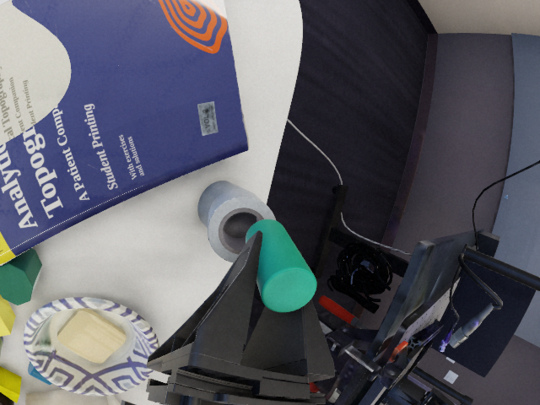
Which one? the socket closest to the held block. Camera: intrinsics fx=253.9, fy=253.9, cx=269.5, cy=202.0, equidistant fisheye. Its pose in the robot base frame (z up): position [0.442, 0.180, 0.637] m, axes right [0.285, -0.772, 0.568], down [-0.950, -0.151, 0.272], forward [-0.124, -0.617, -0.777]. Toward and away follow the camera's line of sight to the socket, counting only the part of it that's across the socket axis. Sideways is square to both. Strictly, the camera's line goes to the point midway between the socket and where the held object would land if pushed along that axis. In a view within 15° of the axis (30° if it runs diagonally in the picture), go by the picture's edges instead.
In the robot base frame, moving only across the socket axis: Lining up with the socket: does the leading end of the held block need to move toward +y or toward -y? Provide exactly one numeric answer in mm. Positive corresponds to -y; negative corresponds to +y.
-12.1
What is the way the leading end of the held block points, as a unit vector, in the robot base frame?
[0.12, -0.35, -0.93]
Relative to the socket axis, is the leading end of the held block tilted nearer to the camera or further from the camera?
Nearer
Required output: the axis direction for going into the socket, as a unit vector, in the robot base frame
[0.00, -0.39, -0.92]
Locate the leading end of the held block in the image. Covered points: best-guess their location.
(265, 237)
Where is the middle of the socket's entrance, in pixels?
(243, 231)
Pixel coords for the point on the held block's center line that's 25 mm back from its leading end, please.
(274, 255)
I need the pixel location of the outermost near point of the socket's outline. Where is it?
(233, 214)
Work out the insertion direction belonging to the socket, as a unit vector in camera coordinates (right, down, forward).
[-0.22, -0.19, 0.96]
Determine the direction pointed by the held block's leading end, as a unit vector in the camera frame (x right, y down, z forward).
[-0.22, -0.32, 0.92]
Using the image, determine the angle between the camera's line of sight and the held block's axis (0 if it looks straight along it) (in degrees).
29°
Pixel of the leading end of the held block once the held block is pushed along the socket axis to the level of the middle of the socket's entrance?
(261, 230)
